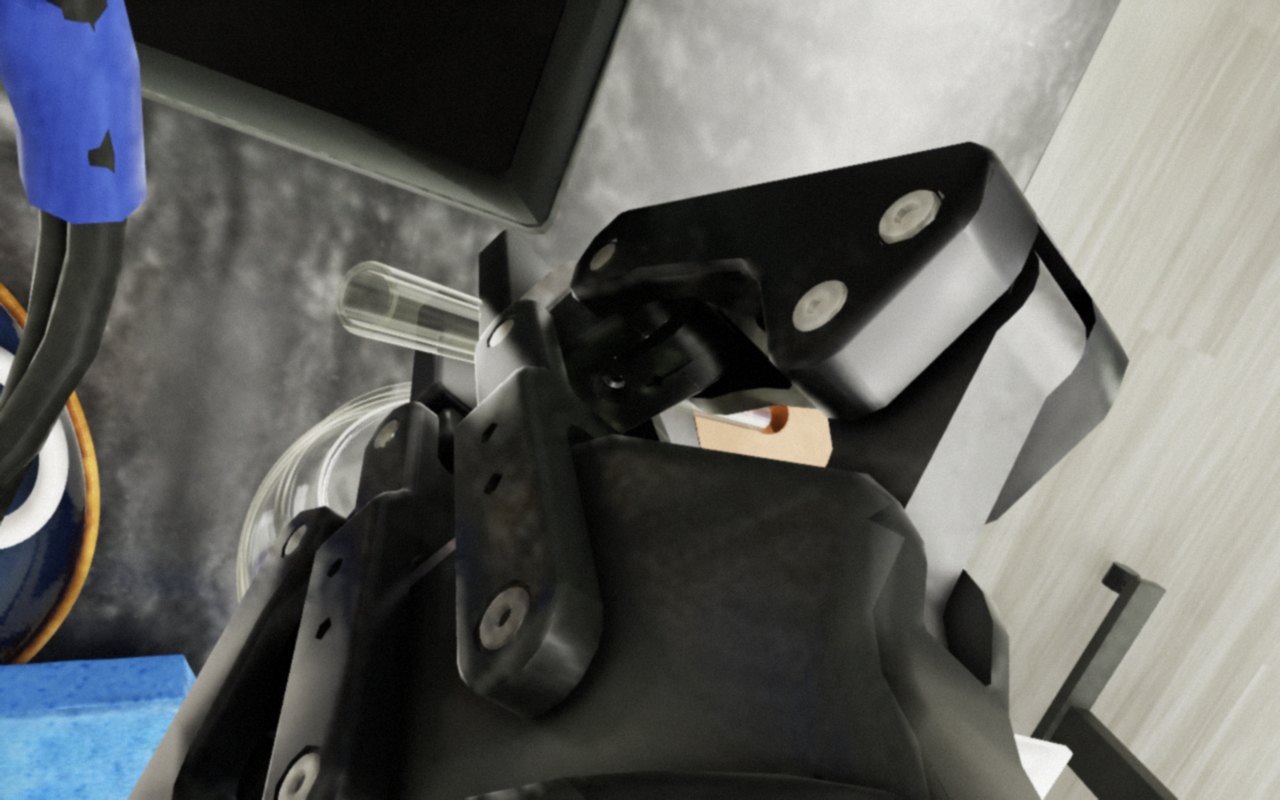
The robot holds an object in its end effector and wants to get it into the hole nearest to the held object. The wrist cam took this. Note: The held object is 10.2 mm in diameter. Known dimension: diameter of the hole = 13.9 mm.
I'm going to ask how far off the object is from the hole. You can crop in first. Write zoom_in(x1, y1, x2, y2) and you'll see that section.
zoom_in(700, 370, 800, 470)
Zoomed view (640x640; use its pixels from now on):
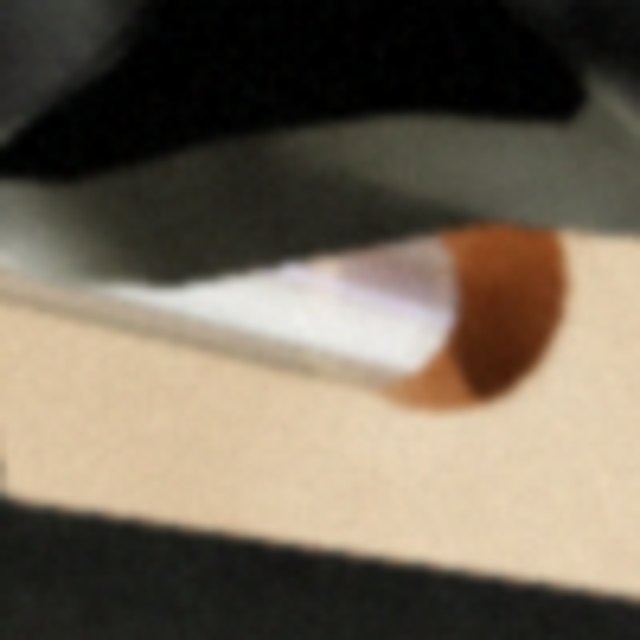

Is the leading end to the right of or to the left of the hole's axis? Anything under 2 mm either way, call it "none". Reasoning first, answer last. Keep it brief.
Leading end at [366, 293], hole at [439, 283]
Gap along the axis ≈ 1.6 mm
Pushed straight in, it lands at [373, 295]
Its miss has a component of 66.0 px to the left
Scale that way ≈ 18.13 px/mm
Offset = 66.0 / 18.13 = 3.6 mm
So: left

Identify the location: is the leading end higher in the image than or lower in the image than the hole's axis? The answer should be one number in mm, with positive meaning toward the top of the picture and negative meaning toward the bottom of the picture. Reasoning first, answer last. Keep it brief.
Leading end at [366, 293], hole at [439, 283]
Gap along the axis ≈ 1.6 mm
Pushed straight in, it lands at [373, 295]
Its miss has a component of 10.1 px toward the bottom of the picture
Scale that way ≈ 18.47 px/mm
Offset = 10.1 / 18.47 = 0.5 mm
So: -0.5

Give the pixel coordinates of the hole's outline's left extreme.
[313, 287]

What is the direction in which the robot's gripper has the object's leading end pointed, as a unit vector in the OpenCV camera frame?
[0.37, 0.09, 0.93]
